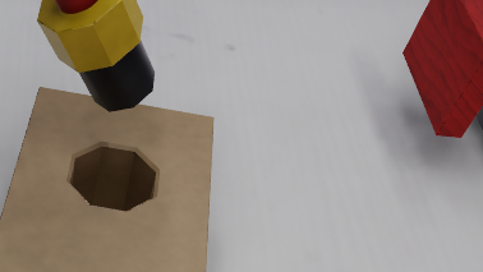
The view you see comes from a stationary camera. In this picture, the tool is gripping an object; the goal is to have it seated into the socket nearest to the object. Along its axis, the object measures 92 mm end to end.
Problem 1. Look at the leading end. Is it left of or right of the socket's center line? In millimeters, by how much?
1 mm left
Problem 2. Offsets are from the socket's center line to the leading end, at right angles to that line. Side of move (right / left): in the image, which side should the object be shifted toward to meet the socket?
Right
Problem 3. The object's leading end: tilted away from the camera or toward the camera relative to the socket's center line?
away
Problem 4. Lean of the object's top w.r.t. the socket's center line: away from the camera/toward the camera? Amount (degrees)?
8° toward
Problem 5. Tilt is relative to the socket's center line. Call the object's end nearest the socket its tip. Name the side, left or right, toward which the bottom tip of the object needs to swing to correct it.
left
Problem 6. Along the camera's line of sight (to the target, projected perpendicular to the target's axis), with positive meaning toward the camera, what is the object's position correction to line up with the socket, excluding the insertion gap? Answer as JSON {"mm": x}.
{"mm": 3}
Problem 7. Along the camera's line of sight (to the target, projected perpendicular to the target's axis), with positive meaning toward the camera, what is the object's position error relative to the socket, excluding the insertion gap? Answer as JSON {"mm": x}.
{"mm": -3}
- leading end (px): (125, 87)
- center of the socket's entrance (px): (114, 175)
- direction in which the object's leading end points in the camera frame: [0.37, 0.54, 0.75]
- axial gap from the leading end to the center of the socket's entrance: 29 mm
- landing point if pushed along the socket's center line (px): (111, 166)
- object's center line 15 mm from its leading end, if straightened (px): (133, 39)
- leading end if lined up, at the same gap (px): (128, 96)
